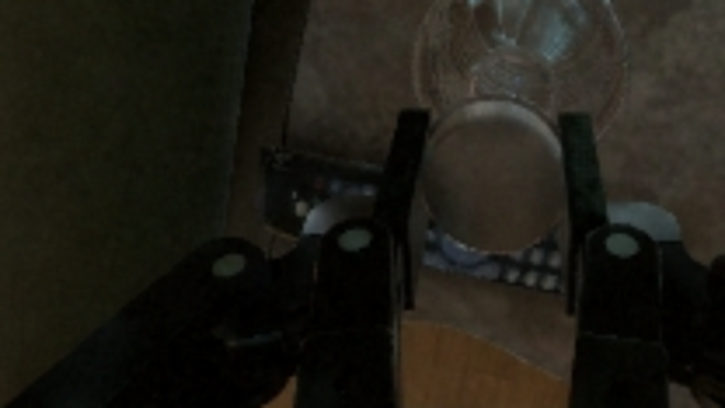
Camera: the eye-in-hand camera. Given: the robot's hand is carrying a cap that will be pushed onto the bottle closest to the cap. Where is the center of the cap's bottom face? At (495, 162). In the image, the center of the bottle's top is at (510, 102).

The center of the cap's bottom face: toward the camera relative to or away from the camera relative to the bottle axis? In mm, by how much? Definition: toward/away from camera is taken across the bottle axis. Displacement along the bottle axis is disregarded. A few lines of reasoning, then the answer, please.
Leading end at (495, 162), bottle at (510, 102)
Gap along the axis ≈ 31.1 mm
Pushed straight on, it lands at (505, 119)
Its miss has a component of 16.9 px away from the camera
Scale that way ≈ 3.89 px/mm
Offset = 16.9 / 3.89 = 4.3 mm
Answer: 4.3 mm away
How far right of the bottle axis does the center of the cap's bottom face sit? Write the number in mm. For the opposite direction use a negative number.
-0.1
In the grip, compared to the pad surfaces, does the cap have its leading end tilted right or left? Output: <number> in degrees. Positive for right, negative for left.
4
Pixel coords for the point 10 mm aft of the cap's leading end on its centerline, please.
(490, 179)
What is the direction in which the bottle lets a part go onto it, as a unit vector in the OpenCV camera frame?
[0.10, -0.22, 0.97]
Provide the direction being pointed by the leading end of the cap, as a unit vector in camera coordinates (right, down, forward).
[0.10, -0.20, 0.97]
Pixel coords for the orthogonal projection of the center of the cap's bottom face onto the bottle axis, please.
(500, 143)
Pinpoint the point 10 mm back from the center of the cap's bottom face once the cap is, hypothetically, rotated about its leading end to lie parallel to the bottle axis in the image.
(490, 179)
